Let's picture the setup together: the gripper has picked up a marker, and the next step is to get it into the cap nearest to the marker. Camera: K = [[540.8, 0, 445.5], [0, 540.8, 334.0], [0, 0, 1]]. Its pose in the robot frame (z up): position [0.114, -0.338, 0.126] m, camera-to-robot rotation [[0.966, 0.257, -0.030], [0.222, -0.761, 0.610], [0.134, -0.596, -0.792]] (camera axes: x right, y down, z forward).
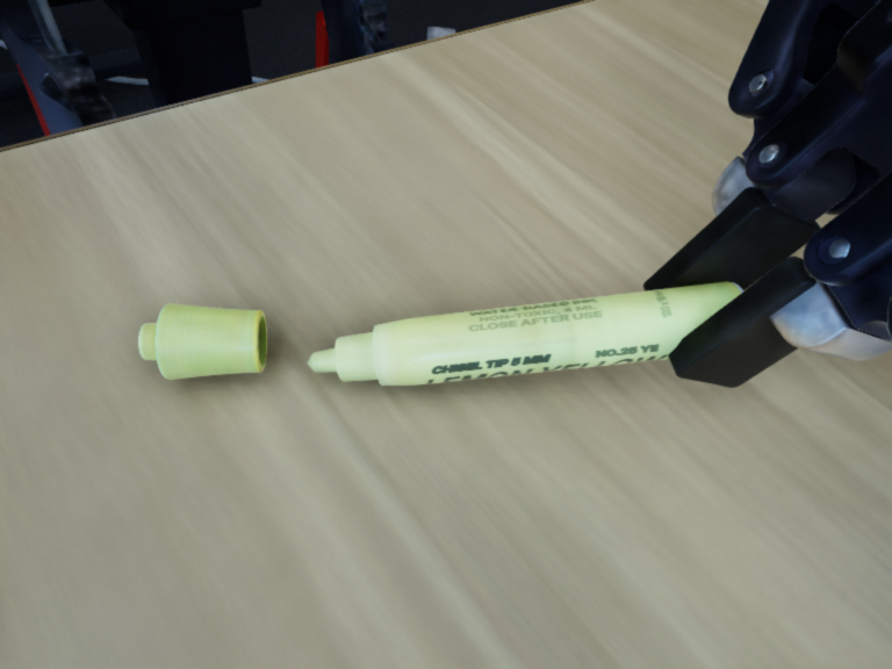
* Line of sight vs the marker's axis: 73°
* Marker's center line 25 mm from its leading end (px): (400, 352)
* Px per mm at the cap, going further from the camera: 0.7
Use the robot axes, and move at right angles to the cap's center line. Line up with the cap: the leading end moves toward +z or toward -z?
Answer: +z
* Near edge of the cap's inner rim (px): (258, 340)
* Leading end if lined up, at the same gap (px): (305, 341)
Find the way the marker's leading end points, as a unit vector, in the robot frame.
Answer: [-0.93, -0.28, -0.23]
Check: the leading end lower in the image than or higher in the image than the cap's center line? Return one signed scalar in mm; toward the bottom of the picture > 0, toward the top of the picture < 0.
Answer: 5.8
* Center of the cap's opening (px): (262, 341)
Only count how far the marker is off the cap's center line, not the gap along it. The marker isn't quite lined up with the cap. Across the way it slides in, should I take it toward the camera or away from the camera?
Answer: toward
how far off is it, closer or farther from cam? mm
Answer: farther, 4.3 mm
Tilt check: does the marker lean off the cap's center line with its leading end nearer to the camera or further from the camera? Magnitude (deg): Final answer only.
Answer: 12° further
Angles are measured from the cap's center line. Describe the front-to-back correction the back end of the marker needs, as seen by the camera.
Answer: Leaning away from the camera
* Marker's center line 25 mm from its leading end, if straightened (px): (401, 362)
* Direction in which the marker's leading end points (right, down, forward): [-0.99, 0.11, 0.03]
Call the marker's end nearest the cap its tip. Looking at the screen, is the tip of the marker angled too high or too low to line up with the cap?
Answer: Too low
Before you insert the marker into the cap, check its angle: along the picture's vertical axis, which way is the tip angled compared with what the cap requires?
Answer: Down
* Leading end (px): (307, 363)
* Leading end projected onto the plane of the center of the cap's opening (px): (265, 363)
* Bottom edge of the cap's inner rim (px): (262, 366)
